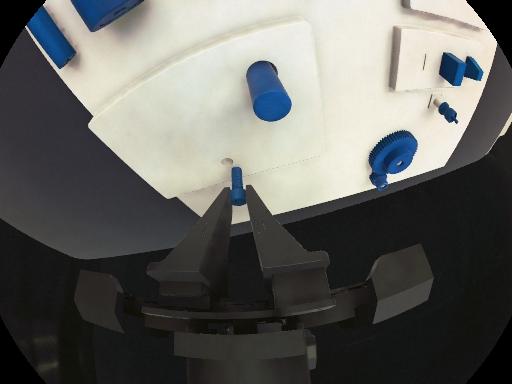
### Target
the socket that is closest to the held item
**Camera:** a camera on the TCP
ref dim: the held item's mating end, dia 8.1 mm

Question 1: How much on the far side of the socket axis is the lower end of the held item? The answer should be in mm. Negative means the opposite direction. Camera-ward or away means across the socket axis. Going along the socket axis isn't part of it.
2
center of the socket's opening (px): (227, 162)
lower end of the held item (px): (236, 169)
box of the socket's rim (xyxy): [221, 158, 233, 166]
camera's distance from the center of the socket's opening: 15.2 cm
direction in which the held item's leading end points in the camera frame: [-0.11, -0.86, 0.50]
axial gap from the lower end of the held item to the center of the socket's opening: 6 mm
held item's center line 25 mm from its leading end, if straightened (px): (238, 197)
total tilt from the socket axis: 3.3°
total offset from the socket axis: 7 mm
